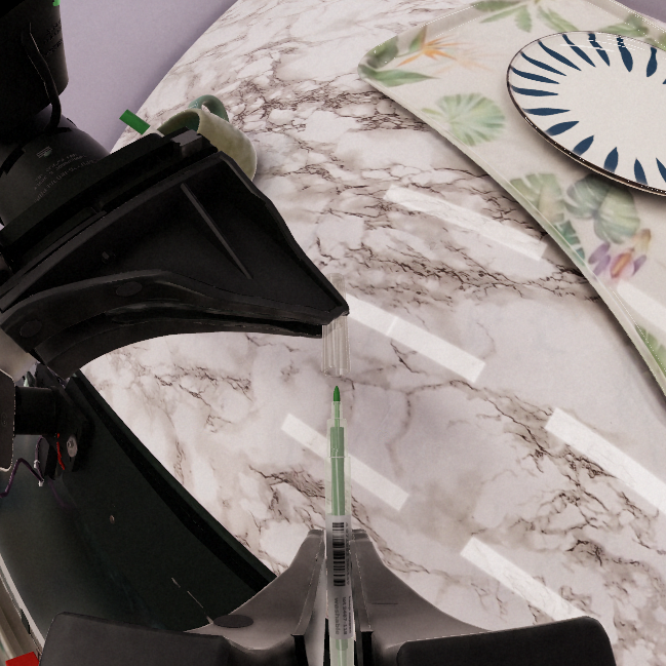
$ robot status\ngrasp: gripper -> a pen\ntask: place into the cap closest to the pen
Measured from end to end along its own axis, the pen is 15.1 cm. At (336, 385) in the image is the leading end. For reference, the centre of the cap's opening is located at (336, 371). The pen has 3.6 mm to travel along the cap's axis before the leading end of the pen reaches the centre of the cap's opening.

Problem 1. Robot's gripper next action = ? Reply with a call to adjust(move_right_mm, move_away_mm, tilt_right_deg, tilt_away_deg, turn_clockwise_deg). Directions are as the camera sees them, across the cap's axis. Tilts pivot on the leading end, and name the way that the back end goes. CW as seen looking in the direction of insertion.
adjust(0.1, -5.6, 2, -6, 0)
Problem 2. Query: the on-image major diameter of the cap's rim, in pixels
23
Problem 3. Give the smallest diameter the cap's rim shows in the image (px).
7
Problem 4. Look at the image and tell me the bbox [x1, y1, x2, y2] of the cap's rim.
[324, 368, 347, 375]
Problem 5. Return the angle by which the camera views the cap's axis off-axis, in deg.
71
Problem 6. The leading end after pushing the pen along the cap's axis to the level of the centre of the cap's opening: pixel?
(336, 376)
